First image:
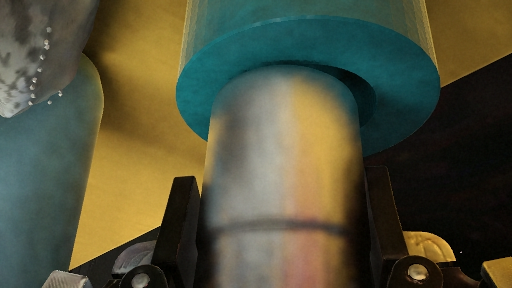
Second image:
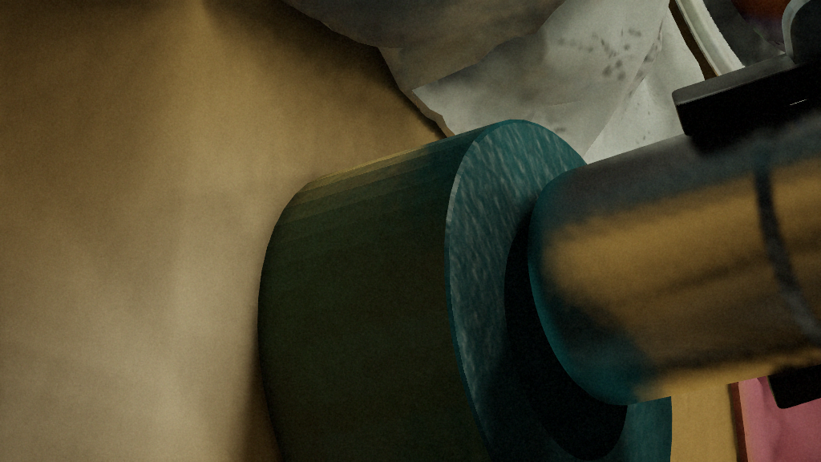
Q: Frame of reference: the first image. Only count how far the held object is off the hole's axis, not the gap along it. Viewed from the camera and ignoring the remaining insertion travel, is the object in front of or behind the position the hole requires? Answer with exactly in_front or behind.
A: in_front
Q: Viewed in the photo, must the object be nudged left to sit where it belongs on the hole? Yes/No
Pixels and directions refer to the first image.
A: No
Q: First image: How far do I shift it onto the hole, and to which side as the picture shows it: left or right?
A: 7.8 mm to the right
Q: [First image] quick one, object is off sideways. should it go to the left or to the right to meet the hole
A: to the right
